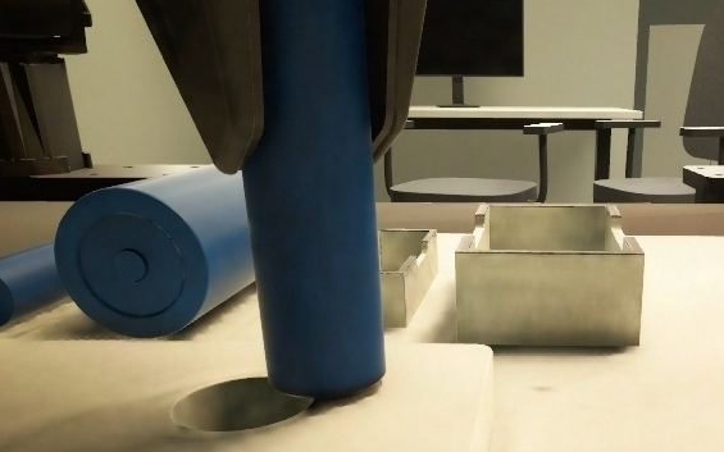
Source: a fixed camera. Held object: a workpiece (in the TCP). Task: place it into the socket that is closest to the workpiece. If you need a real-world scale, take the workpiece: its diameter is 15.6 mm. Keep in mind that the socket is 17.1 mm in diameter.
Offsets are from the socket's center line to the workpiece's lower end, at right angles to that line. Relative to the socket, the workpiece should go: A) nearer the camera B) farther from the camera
A
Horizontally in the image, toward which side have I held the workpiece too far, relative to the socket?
The right.
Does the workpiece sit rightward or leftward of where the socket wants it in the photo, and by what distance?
Rightward, 10.8 mm
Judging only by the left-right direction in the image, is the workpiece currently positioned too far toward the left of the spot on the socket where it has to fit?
No
